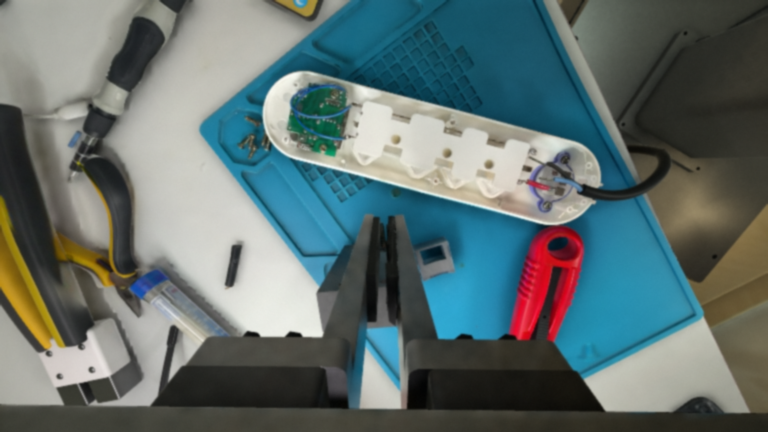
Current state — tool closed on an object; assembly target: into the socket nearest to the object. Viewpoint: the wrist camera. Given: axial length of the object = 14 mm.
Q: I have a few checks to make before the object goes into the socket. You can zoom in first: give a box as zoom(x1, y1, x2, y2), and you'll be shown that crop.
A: zoom(330, 210, 430, 310)
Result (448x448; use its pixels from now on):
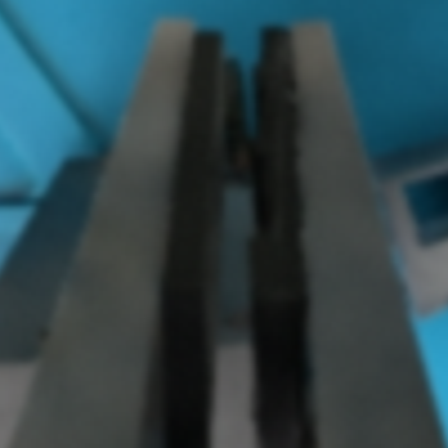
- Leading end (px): (243, 186)
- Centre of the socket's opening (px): (254, 317)
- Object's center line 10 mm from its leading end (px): (233, 95)
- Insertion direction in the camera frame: [0.11, 0.98, 0.19]
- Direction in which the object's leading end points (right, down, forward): [0.11, 0.98, 0.19]
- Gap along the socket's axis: 16 mm
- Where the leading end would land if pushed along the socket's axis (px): (259, 324)
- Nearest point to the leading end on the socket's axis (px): (238, 181)
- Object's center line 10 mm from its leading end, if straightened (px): (233, 95)

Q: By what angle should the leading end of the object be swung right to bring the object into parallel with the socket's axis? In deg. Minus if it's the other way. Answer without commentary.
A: 0

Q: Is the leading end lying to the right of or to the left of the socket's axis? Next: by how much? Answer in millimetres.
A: 0 mm

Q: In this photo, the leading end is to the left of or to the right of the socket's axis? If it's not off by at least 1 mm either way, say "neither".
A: neither

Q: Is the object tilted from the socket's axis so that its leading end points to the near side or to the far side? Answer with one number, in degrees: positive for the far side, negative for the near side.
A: 0

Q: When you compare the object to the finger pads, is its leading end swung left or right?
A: Right
